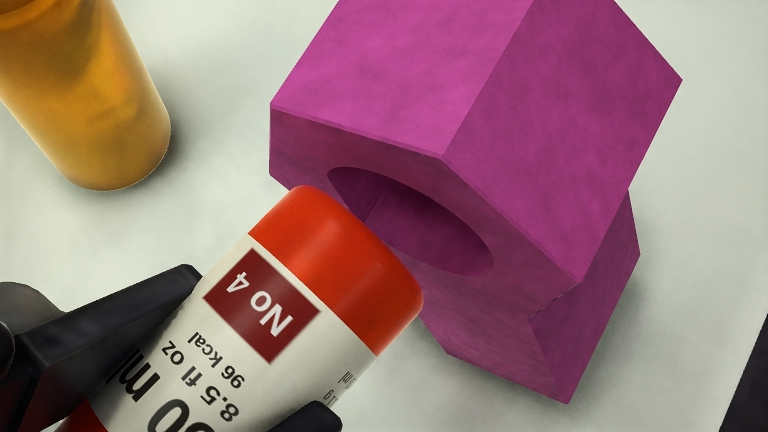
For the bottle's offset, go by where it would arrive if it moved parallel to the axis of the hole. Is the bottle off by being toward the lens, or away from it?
Toward the lens, 9 mm.

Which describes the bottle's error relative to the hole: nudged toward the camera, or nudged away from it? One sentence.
It's nudged toward the camera.

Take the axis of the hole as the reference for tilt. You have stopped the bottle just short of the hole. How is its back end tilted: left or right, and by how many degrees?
Left, 13°

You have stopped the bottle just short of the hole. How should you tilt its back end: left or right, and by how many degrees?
Right, 13°

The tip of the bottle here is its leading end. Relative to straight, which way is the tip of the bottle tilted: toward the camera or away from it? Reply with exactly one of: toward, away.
toward

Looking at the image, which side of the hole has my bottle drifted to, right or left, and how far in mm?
Left, 5 mm
